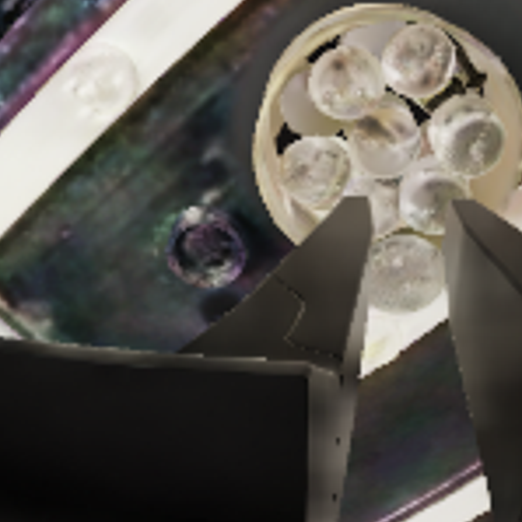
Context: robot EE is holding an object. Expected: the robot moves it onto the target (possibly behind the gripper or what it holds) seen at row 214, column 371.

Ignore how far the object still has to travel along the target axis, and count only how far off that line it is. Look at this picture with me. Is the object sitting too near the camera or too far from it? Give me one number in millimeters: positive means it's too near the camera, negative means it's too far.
+3.3 mm

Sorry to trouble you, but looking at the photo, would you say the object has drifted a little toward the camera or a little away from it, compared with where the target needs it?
toward

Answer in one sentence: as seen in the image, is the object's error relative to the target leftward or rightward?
Its error is rightward.

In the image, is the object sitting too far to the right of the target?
Yes

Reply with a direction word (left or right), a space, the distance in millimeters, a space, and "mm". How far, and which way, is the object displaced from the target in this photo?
right 2.3 mm
